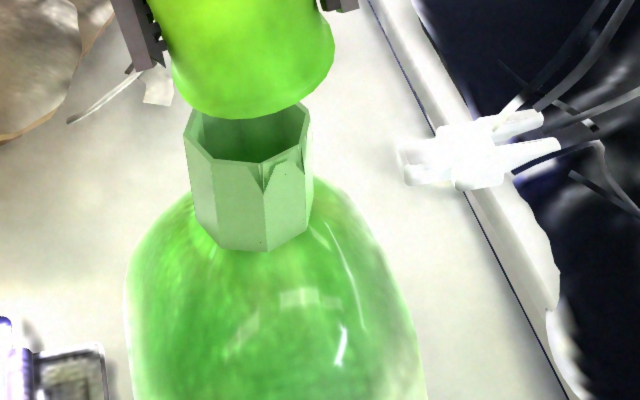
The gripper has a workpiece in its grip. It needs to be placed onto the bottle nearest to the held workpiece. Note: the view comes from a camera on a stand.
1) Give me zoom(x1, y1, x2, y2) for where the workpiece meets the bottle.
zoom(120, 0, 380, 260)
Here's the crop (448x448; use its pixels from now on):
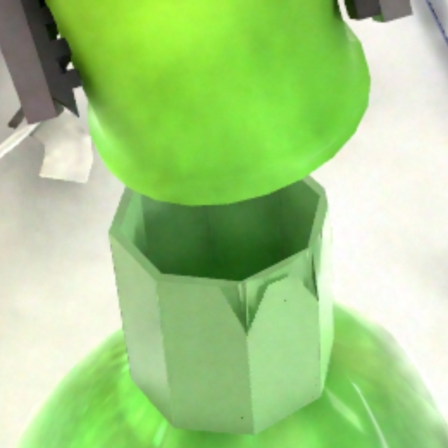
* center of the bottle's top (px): [220, 212]
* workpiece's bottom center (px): [231, 104]
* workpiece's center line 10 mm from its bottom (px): [215, 46]
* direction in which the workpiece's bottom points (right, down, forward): [0.15, 0.62, 0.77]
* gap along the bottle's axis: 17.3 mm
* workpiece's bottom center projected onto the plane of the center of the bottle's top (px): [239, 205]
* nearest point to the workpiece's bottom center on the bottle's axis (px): [210, 112]
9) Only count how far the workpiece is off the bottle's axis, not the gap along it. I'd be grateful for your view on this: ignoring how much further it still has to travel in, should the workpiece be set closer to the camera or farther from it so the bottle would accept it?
closer
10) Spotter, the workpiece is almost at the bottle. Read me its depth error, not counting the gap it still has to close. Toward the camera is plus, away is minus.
-1.1 mm
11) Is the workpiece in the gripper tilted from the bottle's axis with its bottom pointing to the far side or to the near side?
far side
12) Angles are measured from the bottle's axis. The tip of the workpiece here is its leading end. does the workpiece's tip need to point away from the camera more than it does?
no
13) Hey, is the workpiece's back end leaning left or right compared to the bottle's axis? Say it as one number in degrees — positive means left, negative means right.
8
